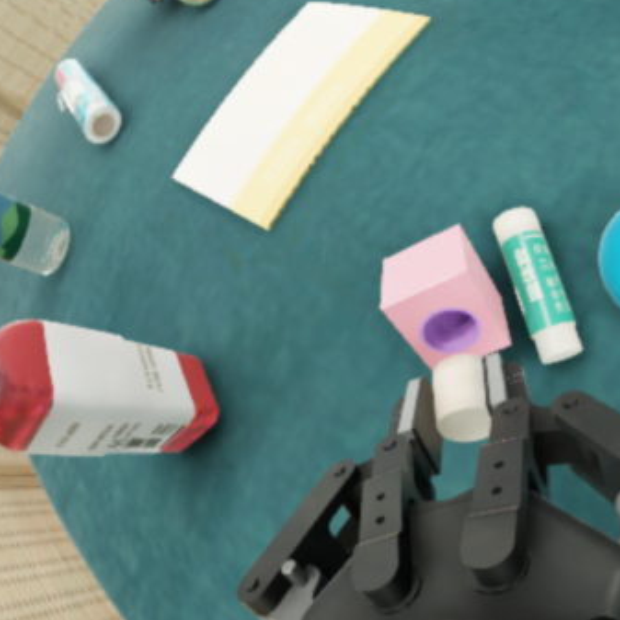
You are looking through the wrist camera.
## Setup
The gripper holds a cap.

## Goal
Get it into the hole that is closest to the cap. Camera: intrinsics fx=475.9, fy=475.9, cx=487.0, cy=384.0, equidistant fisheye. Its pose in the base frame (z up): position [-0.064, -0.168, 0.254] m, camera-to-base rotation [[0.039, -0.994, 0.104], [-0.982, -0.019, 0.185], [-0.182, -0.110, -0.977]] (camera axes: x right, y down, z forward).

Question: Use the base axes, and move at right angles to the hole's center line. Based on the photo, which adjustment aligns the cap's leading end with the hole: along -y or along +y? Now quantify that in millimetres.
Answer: +y, 3 mm

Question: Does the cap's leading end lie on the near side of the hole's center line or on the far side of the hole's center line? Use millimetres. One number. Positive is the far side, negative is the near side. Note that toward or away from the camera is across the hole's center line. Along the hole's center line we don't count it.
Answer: -4

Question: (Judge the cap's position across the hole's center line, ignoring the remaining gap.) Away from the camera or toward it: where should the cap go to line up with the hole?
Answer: Away from it

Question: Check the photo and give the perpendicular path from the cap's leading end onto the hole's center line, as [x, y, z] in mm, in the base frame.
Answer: [-2.5, 3.3, -2.3]

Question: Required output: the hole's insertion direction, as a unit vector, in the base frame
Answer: [0.82, 0.26, -0.52]

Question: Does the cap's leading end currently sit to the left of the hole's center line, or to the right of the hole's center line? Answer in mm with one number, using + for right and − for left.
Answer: 3

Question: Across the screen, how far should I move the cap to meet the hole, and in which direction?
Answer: 3 mm to the left

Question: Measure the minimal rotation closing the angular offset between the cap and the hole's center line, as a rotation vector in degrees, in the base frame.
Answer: [0, 2, 0]

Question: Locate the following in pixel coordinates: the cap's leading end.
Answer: x=462, y=373

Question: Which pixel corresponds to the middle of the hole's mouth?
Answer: x=450, y=331

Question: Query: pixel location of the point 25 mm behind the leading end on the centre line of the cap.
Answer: x=469, y=423

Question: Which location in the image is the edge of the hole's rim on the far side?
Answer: x=453, y=350

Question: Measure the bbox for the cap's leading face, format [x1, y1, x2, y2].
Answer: [432, 353, 492, 392]

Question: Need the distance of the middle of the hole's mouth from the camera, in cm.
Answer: 22.2 cm

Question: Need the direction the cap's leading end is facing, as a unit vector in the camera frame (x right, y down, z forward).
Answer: [-0.13, -0.78, 0.61]

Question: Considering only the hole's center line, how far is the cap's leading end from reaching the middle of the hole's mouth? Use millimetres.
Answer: 30 mm

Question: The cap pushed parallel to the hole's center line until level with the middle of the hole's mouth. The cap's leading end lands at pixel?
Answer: x=456, y=324

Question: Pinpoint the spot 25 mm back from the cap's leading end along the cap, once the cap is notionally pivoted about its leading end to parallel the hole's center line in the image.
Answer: x=468, y=422

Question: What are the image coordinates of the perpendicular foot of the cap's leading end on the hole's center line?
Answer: x=456, y=380

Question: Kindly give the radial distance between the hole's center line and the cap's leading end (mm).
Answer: 5 mm
